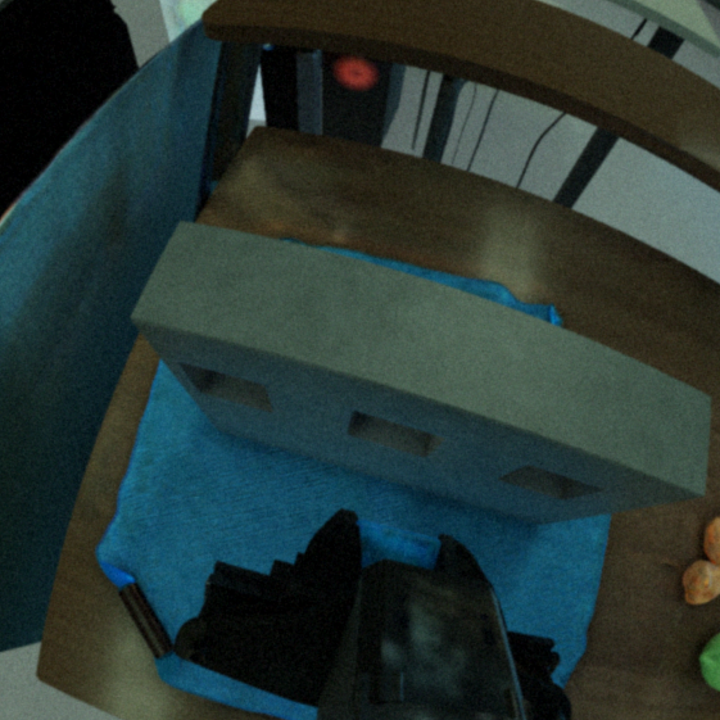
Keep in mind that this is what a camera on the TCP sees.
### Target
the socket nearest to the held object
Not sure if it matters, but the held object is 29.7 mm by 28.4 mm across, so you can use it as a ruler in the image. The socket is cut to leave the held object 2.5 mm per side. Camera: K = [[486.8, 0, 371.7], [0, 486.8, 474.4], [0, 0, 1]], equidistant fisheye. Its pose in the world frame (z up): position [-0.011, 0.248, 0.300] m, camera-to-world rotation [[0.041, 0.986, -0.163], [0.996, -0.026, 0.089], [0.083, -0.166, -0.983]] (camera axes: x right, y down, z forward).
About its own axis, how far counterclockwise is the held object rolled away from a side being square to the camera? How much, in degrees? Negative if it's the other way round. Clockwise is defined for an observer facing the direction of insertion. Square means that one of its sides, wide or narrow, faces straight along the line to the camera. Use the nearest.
-10
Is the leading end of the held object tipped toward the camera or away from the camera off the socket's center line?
toward
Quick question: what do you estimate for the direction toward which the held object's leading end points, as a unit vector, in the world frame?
[-0.95, 0.29, 0.10]
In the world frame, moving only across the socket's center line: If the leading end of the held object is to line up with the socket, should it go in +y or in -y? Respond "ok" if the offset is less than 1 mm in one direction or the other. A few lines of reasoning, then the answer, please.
Move right ≈ -8.8 mm, along [0.31, 0.95, 0.08]
Move away from the camera ≈ 9.8 mm, along [0.02, 0.08, -1.00]
y: -8.8 × 0.95 + 9.8 × 0.08 = -7.6 mm
So: -y
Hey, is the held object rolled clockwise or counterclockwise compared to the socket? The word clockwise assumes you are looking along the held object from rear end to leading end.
clockwise
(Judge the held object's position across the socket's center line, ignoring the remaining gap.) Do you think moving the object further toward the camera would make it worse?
Yes
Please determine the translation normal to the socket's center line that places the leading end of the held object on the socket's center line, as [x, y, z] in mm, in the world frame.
[-2.5, -7.6, -10.4]
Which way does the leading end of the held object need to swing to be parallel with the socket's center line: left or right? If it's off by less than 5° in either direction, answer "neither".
neither
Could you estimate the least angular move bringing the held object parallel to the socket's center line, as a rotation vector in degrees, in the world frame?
[-2, -6, -1]
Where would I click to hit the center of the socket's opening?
(392, 436)
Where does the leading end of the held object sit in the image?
(393, 526)
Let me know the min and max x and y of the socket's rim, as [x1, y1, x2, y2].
[346, 409, 446, 458]
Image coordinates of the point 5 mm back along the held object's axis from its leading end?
(389, 541)
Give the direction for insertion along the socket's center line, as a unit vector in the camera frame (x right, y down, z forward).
[0.27, -0.95, 0.18]
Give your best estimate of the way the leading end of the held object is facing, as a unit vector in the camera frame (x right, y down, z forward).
[0.26, -0.96, 0.08]
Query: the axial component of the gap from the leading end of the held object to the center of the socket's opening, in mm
33.1 mm
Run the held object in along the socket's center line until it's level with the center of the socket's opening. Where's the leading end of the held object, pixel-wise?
(417, 435)
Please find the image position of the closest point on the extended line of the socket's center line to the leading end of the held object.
(368, 522)
